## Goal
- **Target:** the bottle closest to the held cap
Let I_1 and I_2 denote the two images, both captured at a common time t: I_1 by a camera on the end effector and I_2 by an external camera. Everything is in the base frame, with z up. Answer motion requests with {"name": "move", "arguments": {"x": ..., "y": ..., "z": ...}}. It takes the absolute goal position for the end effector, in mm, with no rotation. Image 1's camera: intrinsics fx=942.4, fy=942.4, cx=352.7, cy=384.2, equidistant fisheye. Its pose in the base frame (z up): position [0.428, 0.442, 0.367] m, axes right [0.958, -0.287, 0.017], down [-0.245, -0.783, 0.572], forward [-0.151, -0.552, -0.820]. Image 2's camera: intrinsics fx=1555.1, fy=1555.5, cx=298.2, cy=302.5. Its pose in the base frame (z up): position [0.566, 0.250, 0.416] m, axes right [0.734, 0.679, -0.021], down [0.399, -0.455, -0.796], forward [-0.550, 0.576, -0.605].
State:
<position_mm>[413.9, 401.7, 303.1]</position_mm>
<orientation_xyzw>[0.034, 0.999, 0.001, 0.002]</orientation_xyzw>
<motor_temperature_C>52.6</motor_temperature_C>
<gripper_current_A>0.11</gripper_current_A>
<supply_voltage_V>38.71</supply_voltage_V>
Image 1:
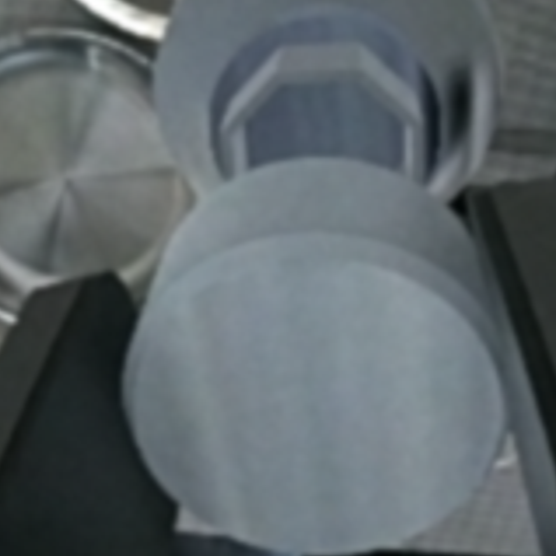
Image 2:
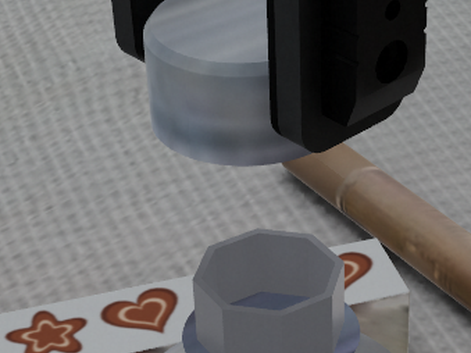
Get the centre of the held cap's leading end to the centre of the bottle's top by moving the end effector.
{"name": "move", "arguments": {"x": 414.4, "y": 403.9, "z": 271.8}}
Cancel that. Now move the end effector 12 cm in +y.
{"name": "move", "arguments": {"x": 413.9, "y": 521.7, "z": 303.1}}
